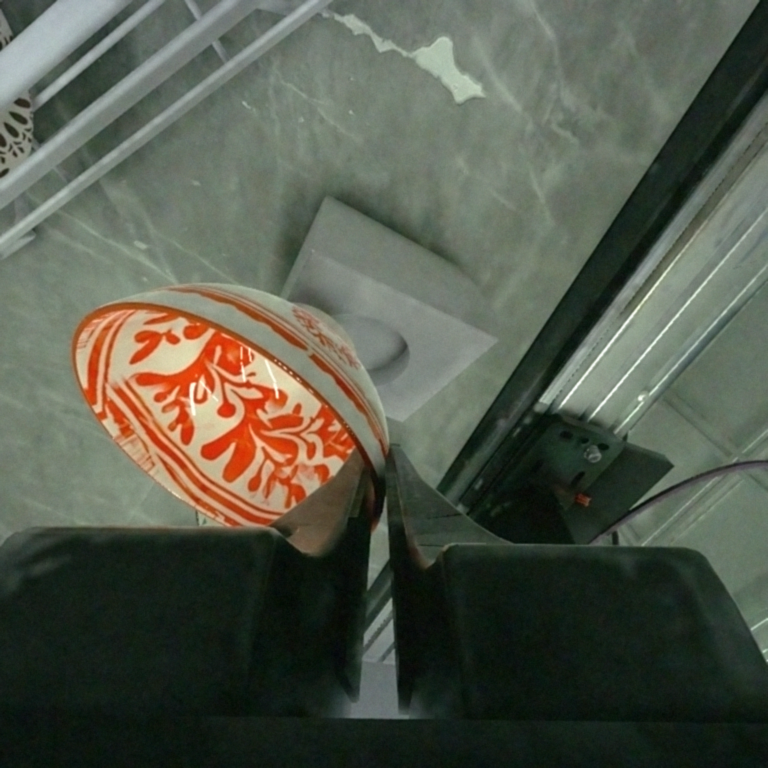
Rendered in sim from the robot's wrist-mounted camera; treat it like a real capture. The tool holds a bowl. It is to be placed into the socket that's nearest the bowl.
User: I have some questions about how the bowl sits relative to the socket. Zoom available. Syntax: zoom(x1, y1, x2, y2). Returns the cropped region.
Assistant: zoom(50, 190, 450, 590)
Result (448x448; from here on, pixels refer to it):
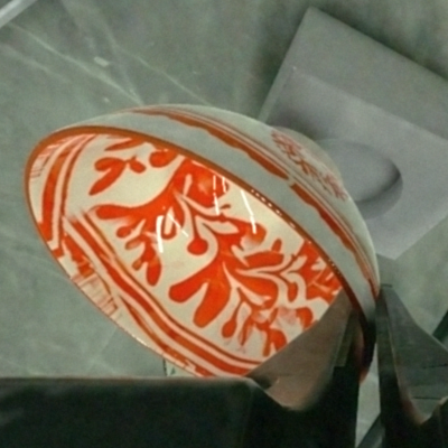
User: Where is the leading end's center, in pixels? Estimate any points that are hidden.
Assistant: [290, 178]
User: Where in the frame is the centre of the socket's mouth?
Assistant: [340, 184]
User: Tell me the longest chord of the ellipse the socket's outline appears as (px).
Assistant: 126
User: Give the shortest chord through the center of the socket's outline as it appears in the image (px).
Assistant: 82
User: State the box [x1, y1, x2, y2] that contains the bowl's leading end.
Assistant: [237, 124, 345, 224]
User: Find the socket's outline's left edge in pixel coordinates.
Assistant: [277, 174]
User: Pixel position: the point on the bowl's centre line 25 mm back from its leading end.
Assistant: [258, 217]
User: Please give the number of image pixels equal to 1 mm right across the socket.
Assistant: 2.3
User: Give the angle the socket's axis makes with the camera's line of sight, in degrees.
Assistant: 49
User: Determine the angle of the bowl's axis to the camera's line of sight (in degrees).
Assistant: 47
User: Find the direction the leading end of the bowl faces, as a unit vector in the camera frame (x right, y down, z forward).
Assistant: [0.34, -0.62, 0.71]
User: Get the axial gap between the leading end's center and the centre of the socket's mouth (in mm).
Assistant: 9
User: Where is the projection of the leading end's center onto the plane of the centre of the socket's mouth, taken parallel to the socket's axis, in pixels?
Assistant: [293, 162]
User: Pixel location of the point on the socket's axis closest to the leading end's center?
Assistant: [338, 200]
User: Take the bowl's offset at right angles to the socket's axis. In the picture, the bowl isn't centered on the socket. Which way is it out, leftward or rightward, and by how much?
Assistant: Leftward, 21 mm
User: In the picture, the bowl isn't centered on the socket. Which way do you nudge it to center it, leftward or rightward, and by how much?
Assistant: Rightward, 21 mm
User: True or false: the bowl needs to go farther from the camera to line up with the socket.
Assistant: True
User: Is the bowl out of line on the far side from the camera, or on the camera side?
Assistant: On the camera side, 9 mm.
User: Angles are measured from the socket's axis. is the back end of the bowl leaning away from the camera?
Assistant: no
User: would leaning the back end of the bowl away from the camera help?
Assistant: yes
